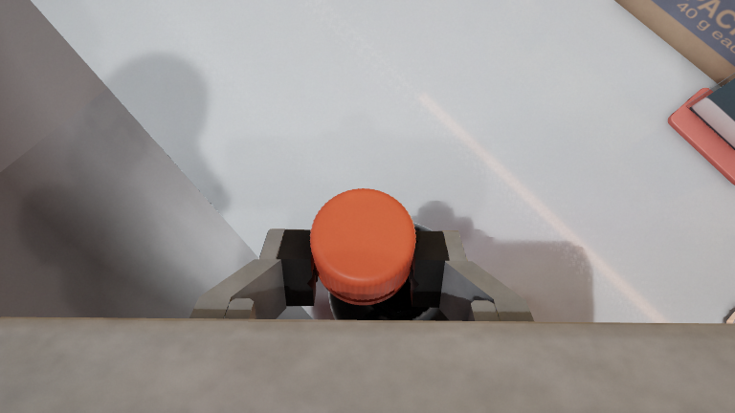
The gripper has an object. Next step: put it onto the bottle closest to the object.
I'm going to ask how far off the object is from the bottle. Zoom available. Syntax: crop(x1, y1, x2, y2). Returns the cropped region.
crop(250, 130, 490, 370)
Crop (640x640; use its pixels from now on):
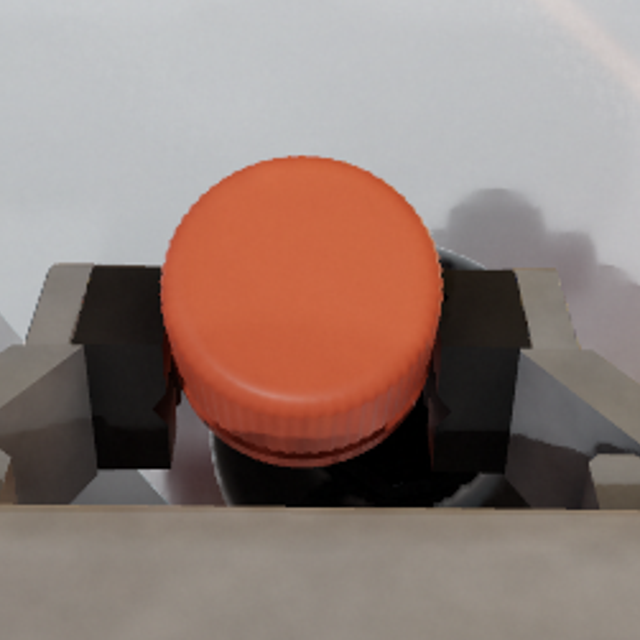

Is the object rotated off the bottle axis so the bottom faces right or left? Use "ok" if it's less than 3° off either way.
ok

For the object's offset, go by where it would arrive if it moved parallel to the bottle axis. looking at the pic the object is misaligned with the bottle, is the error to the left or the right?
to the left

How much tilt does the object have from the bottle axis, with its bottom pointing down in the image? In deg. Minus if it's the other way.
11

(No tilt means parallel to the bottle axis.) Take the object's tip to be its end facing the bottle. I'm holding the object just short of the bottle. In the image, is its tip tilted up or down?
Down

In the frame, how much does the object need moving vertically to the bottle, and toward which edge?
6.0 mm, toward the bottom edge

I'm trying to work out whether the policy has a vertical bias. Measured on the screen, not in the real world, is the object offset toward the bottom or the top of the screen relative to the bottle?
Top

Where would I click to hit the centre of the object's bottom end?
(302, 339)

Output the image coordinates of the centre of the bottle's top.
(410, 395)

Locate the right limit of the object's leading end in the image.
(431, 340)

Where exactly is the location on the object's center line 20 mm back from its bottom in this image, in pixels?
(301, 280)

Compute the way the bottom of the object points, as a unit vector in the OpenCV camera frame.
[0.00, 0.41, 0.91]

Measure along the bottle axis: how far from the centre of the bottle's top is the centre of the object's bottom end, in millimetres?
Hard to tell when looking along the axis: probably 6 to 22 mm. A look from the side would help.

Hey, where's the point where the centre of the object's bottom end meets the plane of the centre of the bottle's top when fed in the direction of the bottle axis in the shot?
(304, 346)

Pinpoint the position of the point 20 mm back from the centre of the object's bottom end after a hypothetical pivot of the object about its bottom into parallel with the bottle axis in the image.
(297, 317)
